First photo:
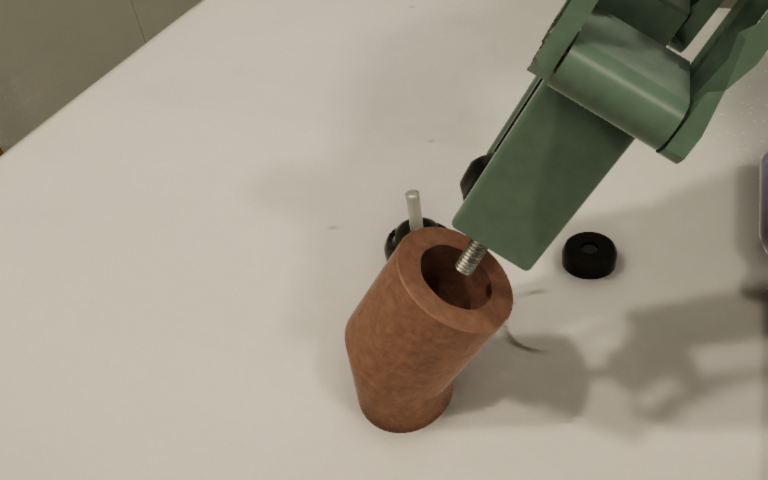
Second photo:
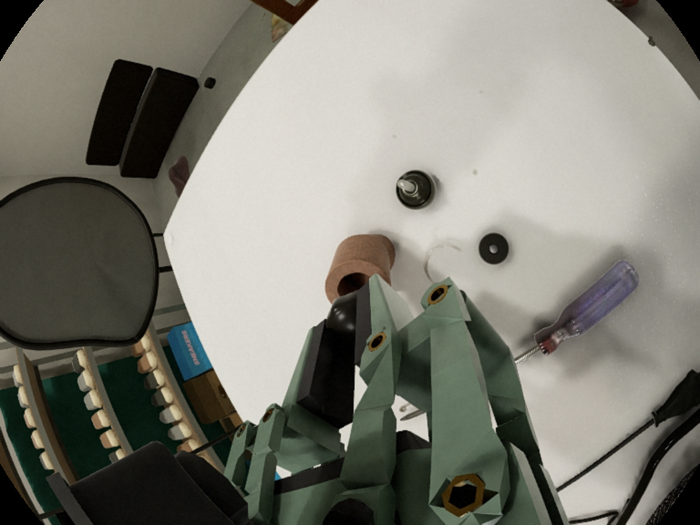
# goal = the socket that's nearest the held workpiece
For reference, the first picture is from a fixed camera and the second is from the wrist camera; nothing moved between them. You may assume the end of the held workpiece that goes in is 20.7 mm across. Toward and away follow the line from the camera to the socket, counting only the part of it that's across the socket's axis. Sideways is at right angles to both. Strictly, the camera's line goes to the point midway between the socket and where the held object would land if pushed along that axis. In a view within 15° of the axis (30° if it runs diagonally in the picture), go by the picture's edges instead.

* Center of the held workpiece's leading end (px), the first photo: [464, 268]
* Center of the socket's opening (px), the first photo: [456, 276]
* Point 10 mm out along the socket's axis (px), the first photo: [473, 255]
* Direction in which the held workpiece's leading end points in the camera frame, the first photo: [-0.39, 0.72, 0.58]
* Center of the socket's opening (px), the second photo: [357, 290]
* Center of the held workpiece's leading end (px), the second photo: [357, 294]
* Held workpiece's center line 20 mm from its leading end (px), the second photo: [356, 312]
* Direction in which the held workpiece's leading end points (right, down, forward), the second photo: [0.07, -0.34, 0.94]
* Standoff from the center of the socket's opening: 4.1 mm
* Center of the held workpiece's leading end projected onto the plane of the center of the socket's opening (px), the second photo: [358, 290]
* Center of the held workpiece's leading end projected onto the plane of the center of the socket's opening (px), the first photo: [457, 276]
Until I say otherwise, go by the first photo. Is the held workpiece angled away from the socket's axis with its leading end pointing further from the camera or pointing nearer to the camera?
Nearer
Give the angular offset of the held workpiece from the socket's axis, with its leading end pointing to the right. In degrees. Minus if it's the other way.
5
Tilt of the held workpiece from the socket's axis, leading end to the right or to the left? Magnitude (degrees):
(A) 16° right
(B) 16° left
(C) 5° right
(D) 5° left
C
